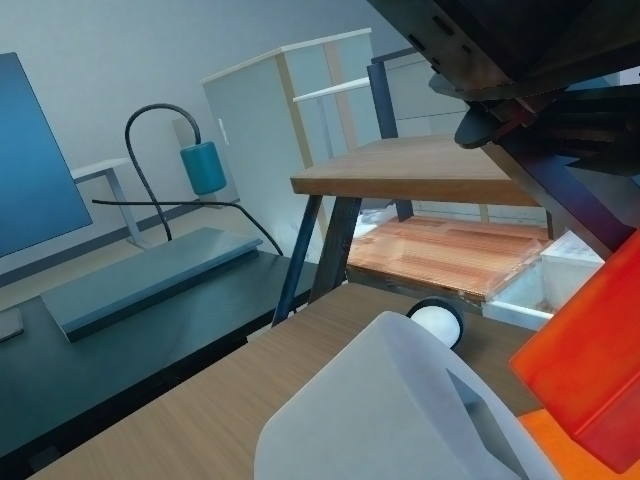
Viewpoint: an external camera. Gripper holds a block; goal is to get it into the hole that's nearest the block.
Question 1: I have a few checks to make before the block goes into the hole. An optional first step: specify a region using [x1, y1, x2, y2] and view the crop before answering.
[330, 170, 640, 480]
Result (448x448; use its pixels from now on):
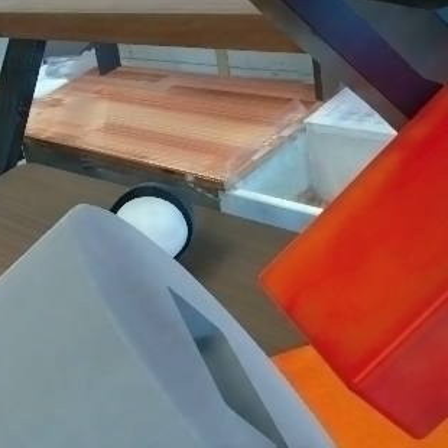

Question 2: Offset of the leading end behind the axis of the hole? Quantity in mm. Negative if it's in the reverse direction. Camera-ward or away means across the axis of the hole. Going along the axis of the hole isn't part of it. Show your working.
Leading end at [326, 352], hole at [223, 362]
Gap along the axis ≈ 18.4 mm
Pushed straight in, it lands at [236, 422]
Its miss has a component of 27.7 px toward the viewer
Scale that way ≈ 1.38 px/mm
Offset = 27.7 / 1.38 = 20.1 mm
Final answer: -20.1

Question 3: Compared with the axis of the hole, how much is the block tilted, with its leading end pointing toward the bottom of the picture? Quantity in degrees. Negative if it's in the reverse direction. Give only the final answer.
5

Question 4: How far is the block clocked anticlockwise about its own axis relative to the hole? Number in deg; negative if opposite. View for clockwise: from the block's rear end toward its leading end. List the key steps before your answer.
Across its leading end, its midline runs from [293, 327] to [358, 376]
Matched to the hole, that would run from [295, 328] to [356, 374]
So it's rolled about 4° clockwise
Final answer: -4
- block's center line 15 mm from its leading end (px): [397, 283]
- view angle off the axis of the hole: 77 deg
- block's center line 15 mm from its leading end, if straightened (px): [405, 290]
